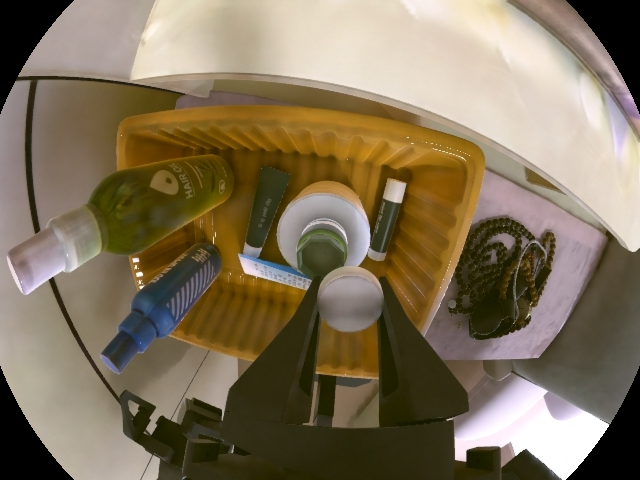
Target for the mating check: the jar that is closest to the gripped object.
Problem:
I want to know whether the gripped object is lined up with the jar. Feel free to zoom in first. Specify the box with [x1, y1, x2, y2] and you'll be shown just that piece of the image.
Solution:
[250, 210, 410, 370]
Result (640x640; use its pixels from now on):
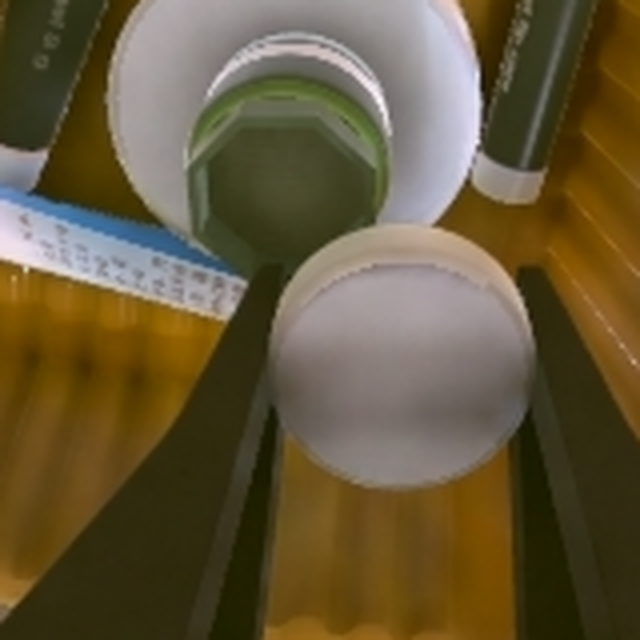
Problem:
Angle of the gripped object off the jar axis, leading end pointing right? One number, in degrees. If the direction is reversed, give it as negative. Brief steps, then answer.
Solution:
Leading end at [400, 345]
10 mm back along its center line: [401, 380]
If it were straight, that would be at [401, 394]
The difference has a component of 1.6 px left
At about 8.73 px/mm, that's 1.6 / 8.73 = 0.2 mm
Its back end leans asin(0.2 / 10) = 1° that way, so its leading end points right
Answer: 1
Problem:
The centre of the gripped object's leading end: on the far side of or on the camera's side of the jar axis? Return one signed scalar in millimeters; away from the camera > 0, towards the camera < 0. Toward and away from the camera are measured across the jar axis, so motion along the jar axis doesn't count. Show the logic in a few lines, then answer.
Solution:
Leading end at [400, 345], jar at [281, 205]
Gap along the axis ≈ 14.2 mm
Pushed straight on, it lands at [398, 285]
Its miss has a component of 70.9 px away from the camera
Scale that way ≈ 6.51 px/mm
Offset = 70.9 / 6.51 = 10.9 mm
Answer: 10.9
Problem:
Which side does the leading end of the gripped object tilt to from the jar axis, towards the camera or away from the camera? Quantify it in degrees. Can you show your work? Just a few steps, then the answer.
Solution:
Leading end at [400, 345]
10 mm back along its center line: [401, 380]
If it were straight, that would be at [401, 394]
The difference has a component of 12.9 px towards the camera
At about 6.89 px/mm, that's 12.9 / 6.89 = 1.9 mm
Its back end leans asin(1.9 / 10) = 11° that way, so its leading end points away from the camera
Answer: 11° away
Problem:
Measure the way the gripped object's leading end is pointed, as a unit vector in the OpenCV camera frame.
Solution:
[0.10, -0.19, 0.98]
